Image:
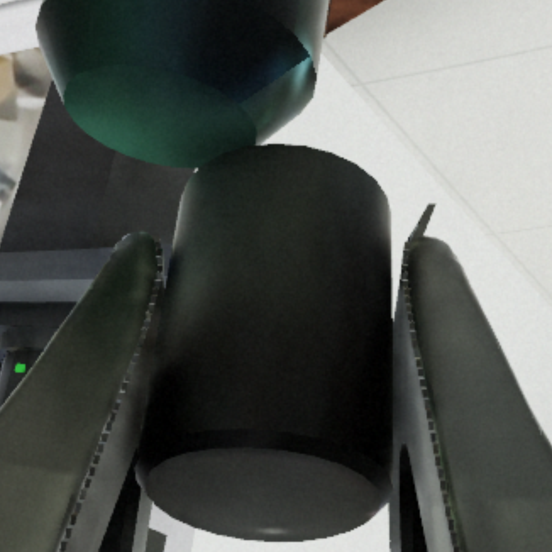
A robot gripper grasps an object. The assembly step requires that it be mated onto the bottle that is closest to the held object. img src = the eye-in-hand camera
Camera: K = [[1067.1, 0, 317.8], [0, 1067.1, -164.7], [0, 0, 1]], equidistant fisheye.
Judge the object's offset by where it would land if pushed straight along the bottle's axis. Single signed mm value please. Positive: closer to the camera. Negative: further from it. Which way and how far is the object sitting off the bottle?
-7.4
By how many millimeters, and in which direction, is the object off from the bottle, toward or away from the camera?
7.4 mm away from the camera
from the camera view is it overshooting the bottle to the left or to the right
to the right
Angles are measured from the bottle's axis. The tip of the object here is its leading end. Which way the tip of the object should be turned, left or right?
It should be turned to the right.
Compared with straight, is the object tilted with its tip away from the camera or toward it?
It's tilted with its tip away from the camera.
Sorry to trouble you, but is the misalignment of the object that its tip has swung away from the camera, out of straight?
Yes
